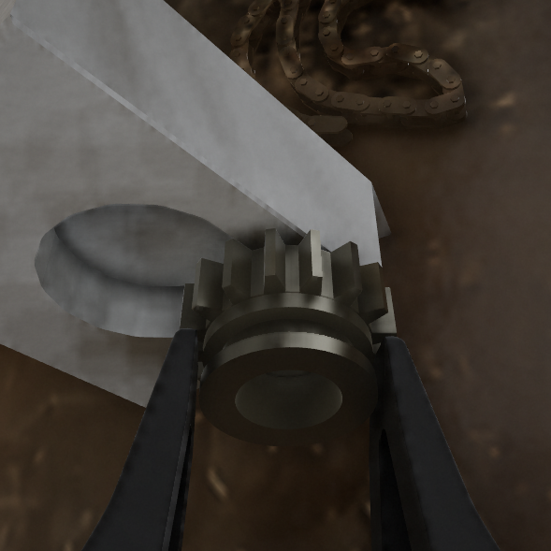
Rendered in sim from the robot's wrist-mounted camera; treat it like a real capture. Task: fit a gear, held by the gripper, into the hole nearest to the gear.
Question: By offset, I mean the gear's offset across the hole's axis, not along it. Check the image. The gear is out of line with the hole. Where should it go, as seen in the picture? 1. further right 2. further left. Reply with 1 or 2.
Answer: 2
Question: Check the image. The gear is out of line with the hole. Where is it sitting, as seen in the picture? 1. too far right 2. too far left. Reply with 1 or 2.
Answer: 1
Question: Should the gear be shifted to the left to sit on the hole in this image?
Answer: Yes
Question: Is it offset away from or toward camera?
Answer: Away
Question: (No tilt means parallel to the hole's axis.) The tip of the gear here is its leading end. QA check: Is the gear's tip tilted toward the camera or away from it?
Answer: The tip is tilted 4° away from the camera.
